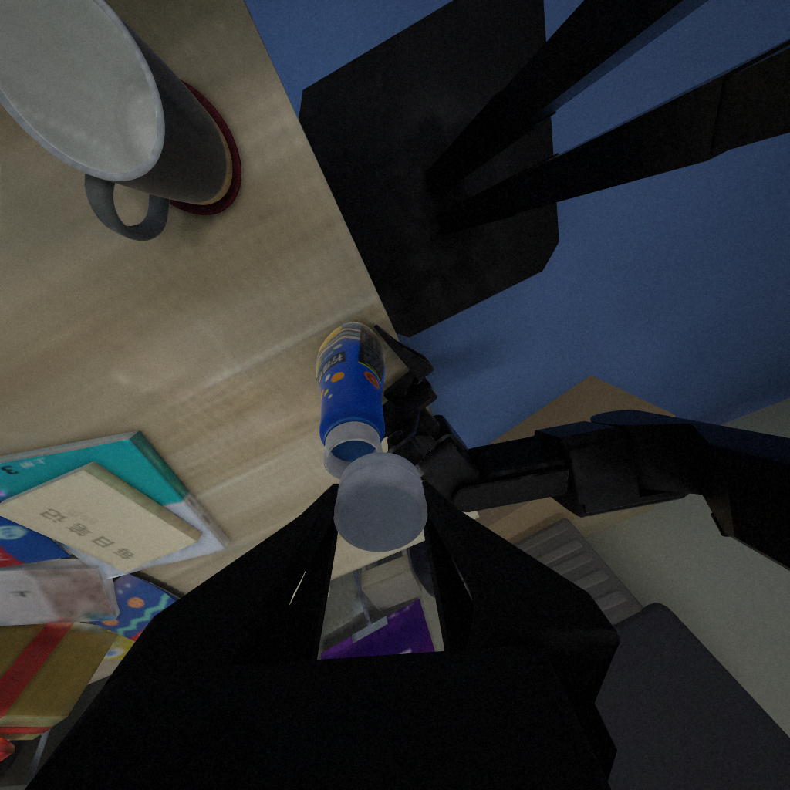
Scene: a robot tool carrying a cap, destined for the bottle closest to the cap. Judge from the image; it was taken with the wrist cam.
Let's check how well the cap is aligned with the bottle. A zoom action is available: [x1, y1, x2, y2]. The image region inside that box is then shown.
[280, 390, 440, 550]
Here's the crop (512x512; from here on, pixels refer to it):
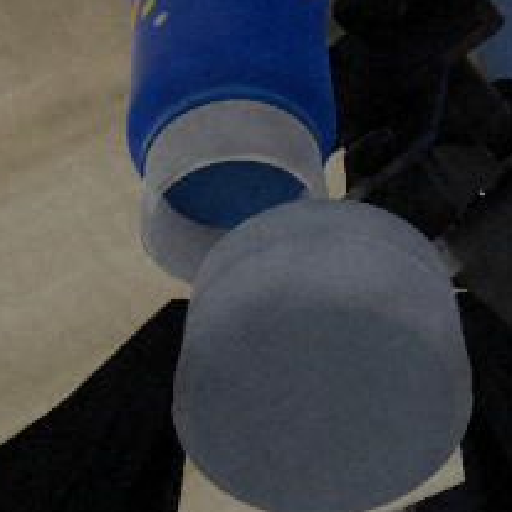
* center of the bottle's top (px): x=236, y=225
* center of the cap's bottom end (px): x=323, y=309
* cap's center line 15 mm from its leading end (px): x=324, y=383
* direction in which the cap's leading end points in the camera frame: [-0.06, -0.33, 0.94]
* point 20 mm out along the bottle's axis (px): x=238, y=313
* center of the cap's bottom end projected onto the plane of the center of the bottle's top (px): x=308, y=203
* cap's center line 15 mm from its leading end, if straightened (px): x=335, y=395
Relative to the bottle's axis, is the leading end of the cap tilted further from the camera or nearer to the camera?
further
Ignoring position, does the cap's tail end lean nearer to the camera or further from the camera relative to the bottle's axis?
nearer
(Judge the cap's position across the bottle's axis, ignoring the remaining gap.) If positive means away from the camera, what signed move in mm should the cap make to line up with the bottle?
+3.2 mm
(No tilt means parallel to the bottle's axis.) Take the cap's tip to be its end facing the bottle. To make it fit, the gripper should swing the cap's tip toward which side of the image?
Left
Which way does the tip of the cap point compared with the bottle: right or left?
Right
